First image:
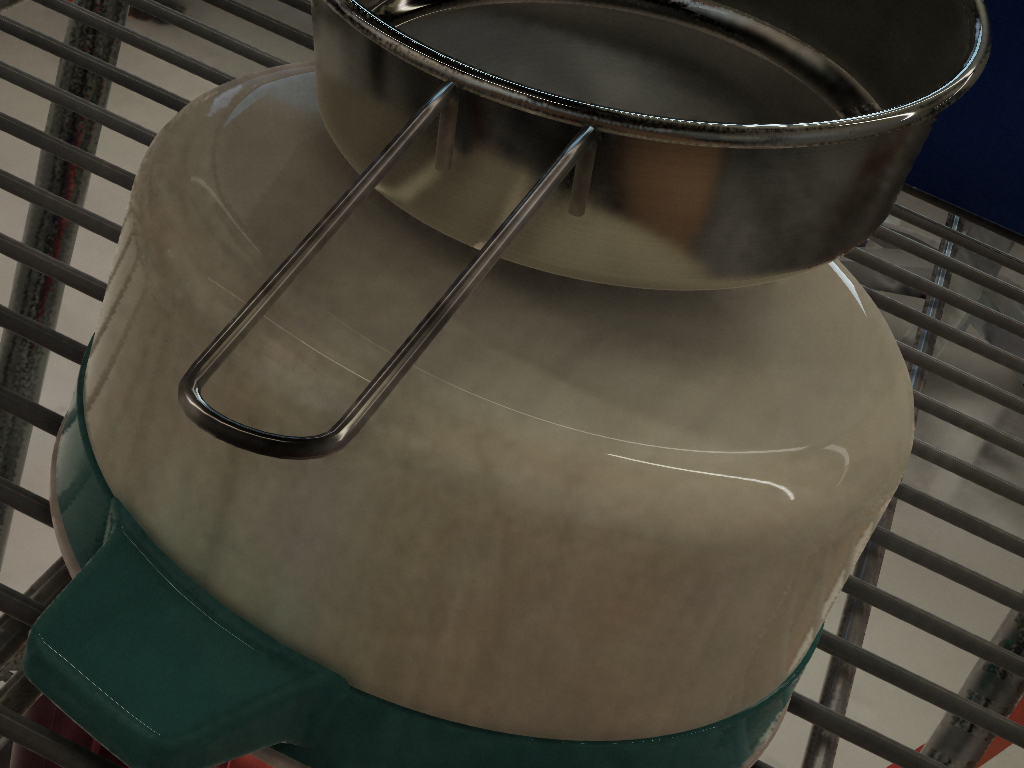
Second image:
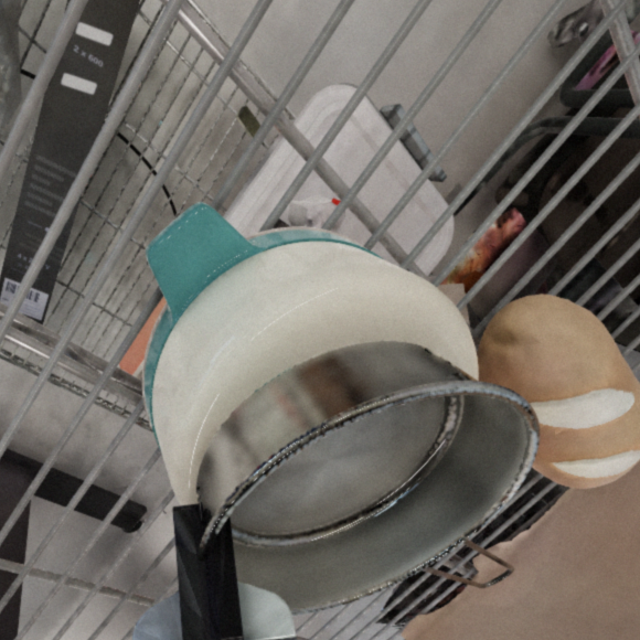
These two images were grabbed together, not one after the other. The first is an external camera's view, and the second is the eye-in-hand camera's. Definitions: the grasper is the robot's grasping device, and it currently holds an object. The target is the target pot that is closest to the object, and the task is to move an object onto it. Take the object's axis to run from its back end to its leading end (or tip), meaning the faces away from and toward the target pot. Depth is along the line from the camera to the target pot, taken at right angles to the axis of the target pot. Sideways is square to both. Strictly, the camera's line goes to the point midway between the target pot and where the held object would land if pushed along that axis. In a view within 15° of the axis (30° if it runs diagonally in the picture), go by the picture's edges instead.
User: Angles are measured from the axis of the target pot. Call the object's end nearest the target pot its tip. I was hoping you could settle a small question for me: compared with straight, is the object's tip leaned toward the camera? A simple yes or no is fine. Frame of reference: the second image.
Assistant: Yes

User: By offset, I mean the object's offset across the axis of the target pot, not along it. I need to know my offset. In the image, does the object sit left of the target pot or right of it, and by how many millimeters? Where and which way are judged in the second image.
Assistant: Left of it, 4.3 mm

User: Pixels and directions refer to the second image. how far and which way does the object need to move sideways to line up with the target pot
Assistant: 4.3 mm right

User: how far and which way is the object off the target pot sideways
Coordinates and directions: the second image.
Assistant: 4.3 mm left

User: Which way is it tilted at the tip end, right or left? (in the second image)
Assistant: right

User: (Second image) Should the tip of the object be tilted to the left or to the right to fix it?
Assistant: The tip should be tilted to the left.

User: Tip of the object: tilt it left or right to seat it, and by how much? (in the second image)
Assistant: Left by 5.8°

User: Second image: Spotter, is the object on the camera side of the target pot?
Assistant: Yes

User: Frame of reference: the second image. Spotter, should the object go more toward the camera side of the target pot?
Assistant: No

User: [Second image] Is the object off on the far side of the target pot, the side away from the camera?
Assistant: No
